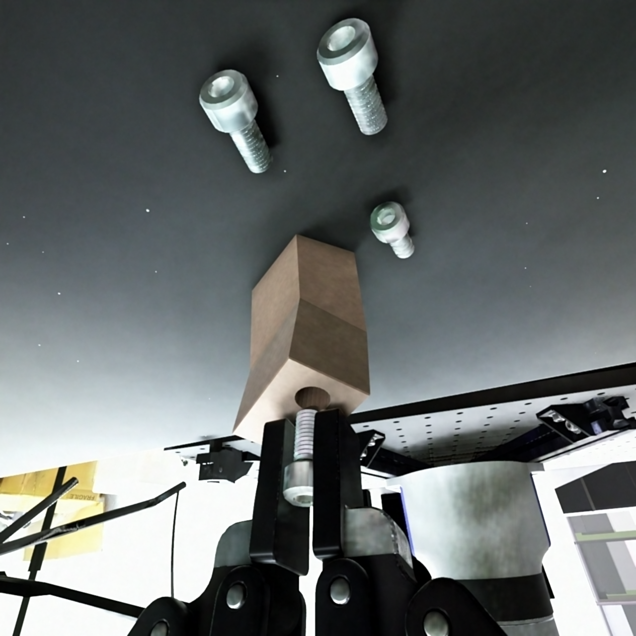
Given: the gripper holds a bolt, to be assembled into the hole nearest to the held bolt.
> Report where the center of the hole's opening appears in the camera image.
(312, 399)
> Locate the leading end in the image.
(308, 415)
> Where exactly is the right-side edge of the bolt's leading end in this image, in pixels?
(321, 416)
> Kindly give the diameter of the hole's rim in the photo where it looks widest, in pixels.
37
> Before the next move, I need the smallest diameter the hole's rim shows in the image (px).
24
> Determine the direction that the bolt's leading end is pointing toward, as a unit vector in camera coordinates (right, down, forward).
[0.02, -0.71, 0.70]
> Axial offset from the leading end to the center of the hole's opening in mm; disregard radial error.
1 mm
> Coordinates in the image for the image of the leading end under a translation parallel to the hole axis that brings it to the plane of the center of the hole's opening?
(309, 413)
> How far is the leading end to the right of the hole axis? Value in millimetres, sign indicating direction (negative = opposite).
-1
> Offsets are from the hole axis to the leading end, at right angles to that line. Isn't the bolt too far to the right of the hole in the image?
No
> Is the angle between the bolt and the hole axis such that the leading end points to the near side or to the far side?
Near side
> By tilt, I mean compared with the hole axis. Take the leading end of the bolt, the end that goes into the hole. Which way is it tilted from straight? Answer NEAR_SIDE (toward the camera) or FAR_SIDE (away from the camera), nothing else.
NEAR_SIDE
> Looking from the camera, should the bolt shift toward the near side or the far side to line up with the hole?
Near side
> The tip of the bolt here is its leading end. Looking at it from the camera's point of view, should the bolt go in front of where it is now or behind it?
front
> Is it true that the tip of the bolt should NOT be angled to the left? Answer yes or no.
yes
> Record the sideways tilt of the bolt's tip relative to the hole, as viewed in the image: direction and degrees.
Left, 3°
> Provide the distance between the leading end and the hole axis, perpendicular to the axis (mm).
7
